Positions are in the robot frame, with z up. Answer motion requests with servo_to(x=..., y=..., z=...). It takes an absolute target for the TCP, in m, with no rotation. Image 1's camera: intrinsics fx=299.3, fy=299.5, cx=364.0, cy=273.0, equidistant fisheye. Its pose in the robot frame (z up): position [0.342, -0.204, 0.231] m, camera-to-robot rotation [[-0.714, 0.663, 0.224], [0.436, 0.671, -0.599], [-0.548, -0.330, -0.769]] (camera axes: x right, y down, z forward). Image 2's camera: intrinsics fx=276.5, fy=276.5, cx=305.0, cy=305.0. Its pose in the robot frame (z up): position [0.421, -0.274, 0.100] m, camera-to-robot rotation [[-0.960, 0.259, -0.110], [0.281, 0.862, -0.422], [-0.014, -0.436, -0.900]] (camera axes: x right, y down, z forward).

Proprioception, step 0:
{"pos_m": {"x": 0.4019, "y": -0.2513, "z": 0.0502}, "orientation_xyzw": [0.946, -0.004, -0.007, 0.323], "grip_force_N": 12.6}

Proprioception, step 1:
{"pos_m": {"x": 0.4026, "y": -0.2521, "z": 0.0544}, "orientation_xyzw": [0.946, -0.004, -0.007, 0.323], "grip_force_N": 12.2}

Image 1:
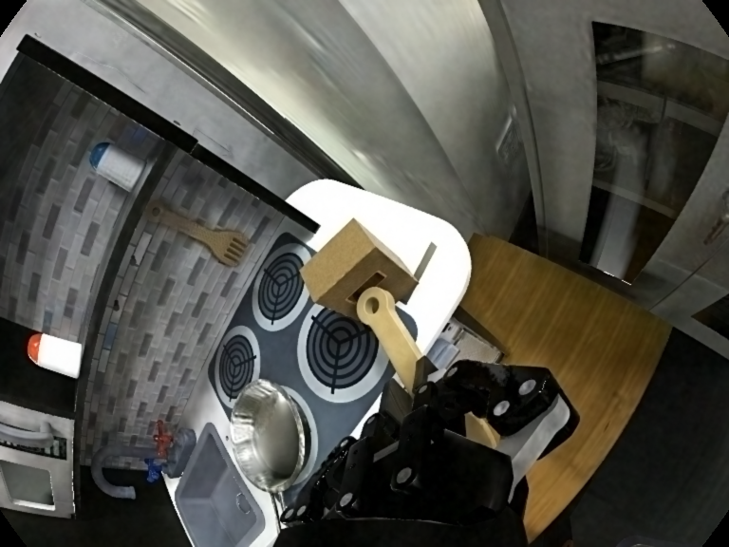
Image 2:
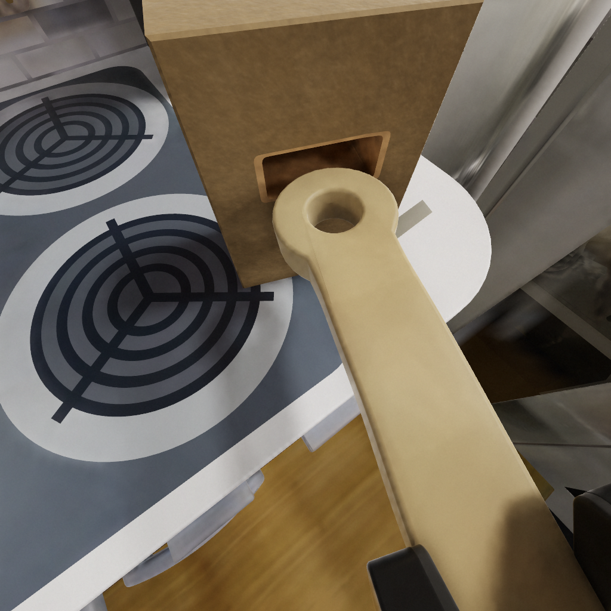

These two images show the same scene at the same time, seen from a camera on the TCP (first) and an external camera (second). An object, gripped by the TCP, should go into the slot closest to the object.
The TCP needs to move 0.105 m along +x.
servo_to(x=0.5076, y=-0.2521, z=0.0544)
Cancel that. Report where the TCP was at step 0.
{"x": 0.4019, "y": -0.2513, "z": 0.0502}
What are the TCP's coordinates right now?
{"x": 0.4026, "y": -0.2521, "z": 0.0544}
